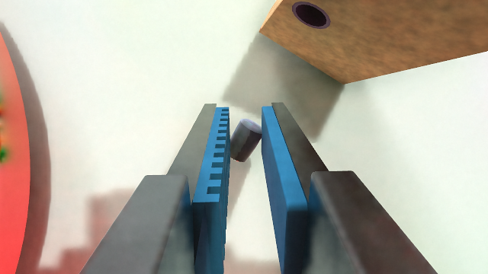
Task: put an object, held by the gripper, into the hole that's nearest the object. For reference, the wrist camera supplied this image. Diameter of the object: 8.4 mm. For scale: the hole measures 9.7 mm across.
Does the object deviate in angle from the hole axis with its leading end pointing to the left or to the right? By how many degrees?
right, 2°
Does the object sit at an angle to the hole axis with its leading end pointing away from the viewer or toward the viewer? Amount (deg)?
toward, 22°
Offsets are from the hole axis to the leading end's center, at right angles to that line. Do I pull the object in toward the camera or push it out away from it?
Pull it in toward the camera, 6.2 mm.
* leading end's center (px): [253, 124]
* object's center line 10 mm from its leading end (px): [238, 150]
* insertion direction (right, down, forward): [0.47, -0.88, 0.03]
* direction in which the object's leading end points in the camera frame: [0.46, -0.82, -0.35]
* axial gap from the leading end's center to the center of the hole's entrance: 35.4 mm
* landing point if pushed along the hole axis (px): [306, 25]
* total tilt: 22°
